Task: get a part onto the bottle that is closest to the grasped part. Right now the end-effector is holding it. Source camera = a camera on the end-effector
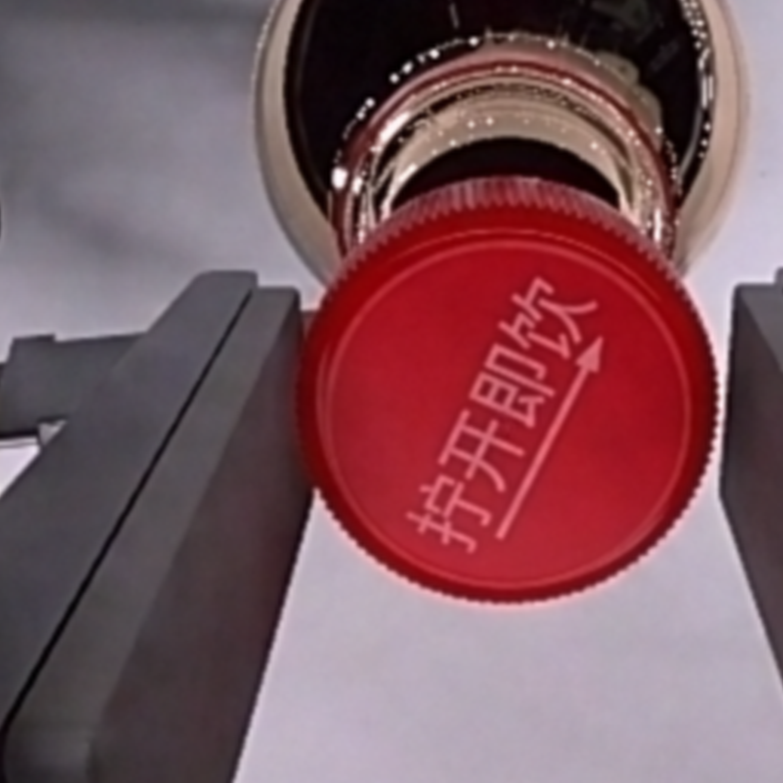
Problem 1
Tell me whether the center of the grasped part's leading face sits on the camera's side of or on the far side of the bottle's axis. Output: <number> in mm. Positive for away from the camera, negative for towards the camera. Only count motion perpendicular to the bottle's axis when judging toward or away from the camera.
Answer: 6
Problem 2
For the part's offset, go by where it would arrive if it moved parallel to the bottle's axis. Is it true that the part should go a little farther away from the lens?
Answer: No
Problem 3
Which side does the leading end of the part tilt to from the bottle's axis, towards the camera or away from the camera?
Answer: Away
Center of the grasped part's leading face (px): [505, 367]
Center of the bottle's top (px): [507, 272]
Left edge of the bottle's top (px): [350, 277]
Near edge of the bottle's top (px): [502, 113]
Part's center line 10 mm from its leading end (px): [507, 409]
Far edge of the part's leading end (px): [512, 543]
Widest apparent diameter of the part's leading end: 383 px
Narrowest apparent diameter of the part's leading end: 365 px
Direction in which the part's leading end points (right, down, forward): [0.00, -0.28, 0.96]
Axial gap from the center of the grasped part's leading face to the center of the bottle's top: 6 mm
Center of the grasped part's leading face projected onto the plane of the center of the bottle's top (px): [504, 341]
